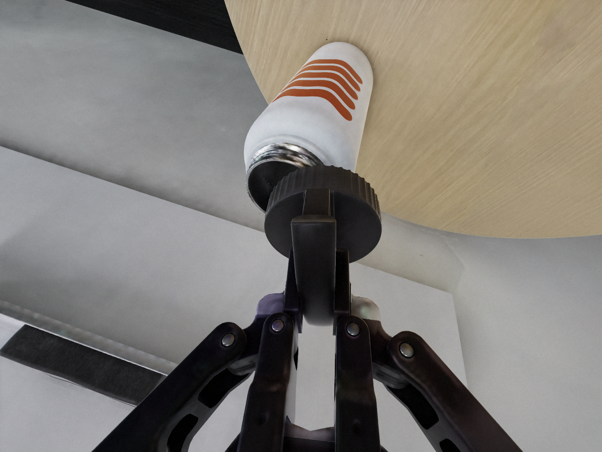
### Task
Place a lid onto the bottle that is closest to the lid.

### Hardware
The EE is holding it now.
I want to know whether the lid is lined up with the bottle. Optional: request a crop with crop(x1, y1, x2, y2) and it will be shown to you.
crop(220, 150, 480, 410)
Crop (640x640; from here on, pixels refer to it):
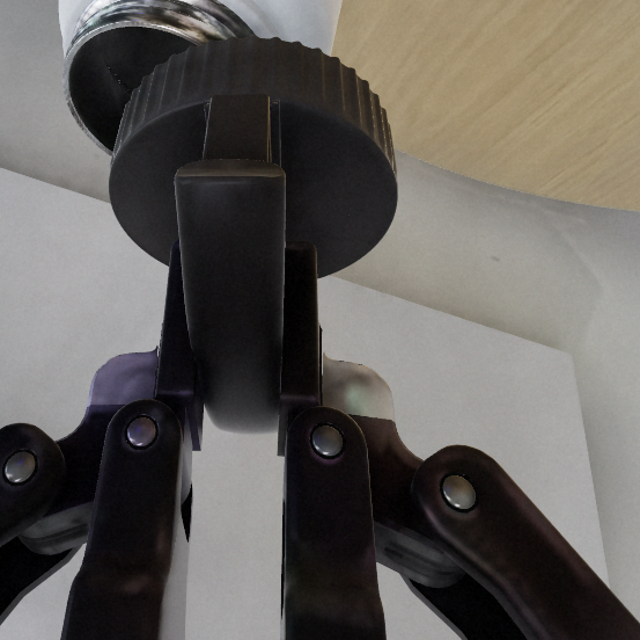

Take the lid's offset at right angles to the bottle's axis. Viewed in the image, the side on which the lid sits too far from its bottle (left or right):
Right

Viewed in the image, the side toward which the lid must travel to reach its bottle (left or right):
Left

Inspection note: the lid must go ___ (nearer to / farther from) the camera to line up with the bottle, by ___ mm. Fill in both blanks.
Farther from, 12.9 mm

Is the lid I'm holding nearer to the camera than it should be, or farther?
It's nearer than it should be.

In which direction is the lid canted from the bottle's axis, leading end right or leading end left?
Left

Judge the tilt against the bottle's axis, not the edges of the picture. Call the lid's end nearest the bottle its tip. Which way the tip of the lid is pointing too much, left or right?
It points too much to the left.
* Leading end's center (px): [252, 148]
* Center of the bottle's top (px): [155, 110]
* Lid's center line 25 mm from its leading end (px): [248, 223]
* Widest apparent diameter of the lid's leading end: 269 px
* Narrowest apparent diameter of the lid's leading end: 197 px
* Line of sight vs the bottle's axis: 44°
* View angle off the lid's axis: 44°
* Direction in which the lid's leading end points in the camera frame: [0.09, -0.74, 0.67]
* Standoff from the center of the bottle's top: 13.0 mm
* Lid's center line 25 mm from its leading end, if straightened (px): [230, 220]
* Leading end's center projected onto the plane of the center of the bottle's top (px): [262, 116]
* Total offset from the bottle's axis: 31.2 mm
